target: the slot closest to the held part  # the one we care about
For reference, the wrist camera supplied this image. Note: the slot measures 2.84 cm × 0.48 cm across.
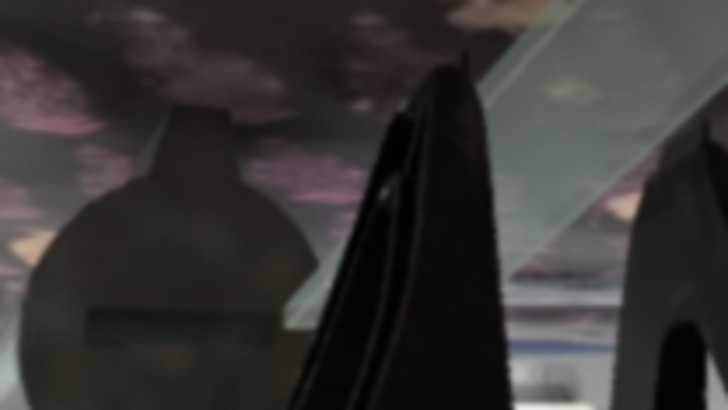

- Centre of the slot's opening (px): (182, 326)
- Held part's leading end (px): (371, 316)
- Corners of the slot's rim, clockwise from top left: (87, 307), (275, 313), (273, 345), (82, 341)
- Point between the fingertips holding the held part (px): (560, 127)

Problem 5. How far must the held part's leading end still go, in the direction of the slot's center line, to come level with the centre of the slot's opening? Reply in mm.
Can't tell exactly when looking along the axis: probably 3 to 25 mm. A side view would help.
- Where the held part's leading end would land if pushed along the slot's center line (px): (332, 338)
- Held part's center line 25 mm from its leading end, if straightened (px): (435, 281)

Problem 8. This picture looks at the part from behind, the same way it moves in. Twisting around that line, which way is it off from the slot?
Counterclockwise.

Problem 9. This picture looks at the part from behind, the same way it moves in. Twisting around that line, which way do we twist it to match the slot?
Clockwise.

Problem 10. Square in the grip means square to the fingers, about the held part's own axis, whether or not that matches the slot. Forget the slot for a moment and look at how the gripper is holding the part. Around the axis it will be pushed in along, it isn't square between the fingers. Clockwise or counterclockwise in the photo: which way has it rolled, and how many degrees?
counterclockwise, 11 degrees

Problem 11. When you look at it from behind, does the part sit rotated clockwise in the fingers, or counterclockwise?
counterclockwise

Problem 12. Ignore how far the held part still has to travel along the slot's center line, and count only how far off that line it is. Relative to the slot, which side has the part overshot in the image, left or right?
Right

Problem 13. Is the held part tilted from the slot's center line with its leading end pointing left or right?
Left

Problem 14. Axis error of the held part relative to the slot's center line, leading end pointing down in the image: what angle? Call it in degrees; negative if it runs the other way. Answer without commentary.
+11

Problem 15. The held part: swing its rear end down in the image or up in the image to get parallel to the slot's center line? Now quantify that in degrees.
11° down
